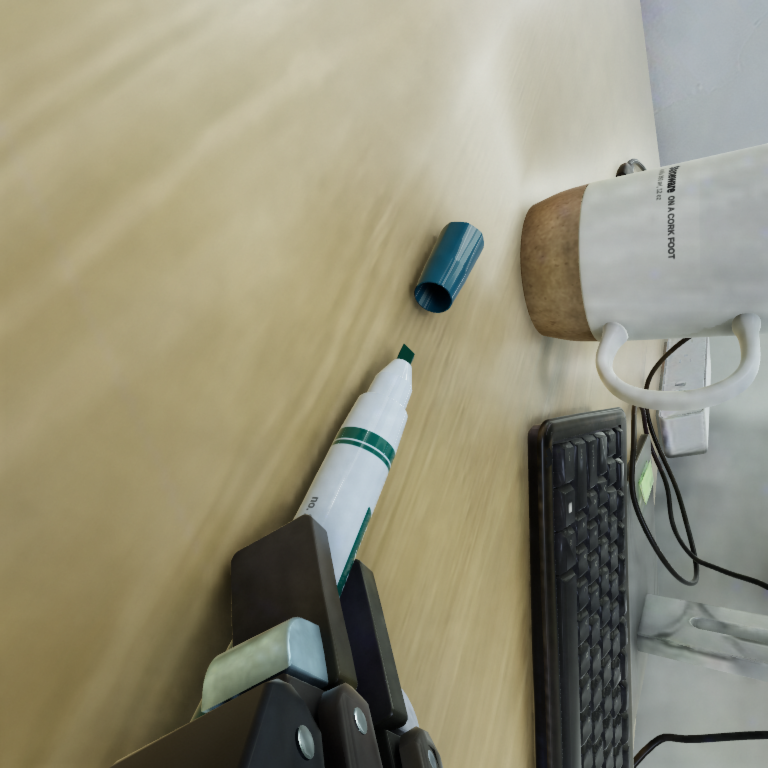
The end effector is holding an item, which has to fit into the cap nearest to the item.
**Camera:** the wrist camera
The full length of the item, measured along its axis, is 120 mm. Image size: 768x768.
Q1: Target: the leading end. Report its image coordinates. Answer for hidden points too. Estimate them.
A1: [407, 346]
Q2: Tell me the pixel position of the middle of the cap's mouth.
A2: [432, 297]
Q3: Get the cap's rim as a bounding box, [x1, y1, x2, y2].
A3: [415, 282, 450, 312]
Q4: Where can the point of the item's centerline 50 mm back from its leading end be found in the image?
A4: [345, 483]
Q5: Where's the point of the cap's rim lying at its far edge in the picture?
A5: [426, 309]
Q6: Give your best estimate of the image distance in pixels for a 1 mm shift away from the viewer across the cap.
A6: 2.1
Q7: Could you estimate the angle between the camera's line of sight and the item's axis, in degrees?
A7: 52°
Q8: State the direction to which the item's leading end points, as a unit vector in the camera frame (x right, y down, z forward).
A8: [0.35, -0.76, 0.55]
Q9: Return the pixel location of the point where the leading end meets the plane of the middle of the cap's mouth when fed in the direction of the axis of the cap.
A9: [432, 296]
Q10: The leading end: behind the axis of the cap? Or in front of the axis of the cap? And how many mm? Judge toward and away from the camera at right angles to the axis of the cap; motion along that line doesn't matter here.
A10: in front, 1 mm
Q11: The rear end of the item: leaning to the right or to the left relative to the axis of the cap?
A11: right
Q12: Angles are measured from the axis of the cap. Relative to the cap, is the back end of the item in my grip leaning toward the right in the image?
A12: Yes
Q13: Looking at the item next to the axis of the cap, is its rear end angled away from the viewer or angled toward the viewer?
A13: away
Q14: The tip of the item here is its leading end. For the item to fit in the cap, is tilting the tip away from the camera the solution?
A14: Yes
